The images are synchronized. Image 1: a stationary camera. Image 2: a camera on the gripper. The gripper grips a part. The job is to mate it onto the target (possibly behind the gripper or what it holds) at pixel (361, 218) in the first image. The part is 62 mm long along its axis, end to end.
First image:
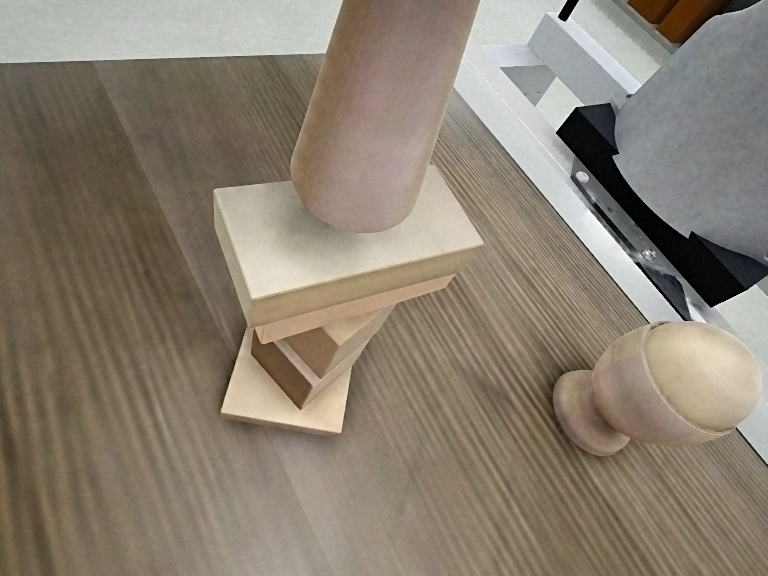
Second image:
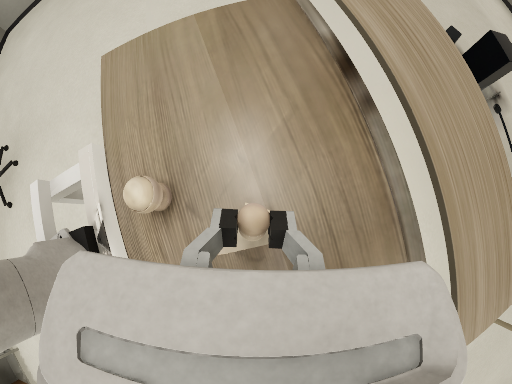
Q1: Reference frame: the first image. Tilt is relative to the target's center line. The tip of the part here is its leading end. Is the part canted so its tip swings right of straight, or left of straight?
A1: Right

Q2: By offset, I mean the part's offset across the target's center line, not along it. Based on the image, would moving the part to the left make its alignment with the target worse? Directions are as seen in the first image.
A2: Yes

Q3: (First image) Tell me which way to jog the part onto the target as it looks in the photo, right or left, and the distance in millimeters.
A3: Right, 3.8 millimeters

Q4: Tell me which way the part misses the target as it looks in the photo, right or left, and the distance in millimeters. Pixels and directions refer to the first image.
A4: Left, 3.8 millimeters

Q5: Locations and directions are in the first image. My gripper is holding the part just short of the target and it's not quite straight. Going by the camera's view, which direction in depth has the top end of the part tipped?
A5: Toward the camera

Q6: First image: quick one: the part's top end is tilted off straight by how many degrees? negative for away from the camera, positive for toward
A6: +11°

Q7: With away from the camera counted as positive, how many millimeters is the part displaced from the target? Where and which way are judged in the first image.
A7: -10.7 mm

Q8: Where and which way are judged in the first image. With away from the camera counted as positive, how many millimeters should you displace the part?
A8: 10.7 mm

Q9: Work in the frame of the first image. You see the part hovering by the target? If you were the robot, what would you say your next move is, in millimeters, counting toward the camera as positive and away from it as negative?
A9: -10.7 mm
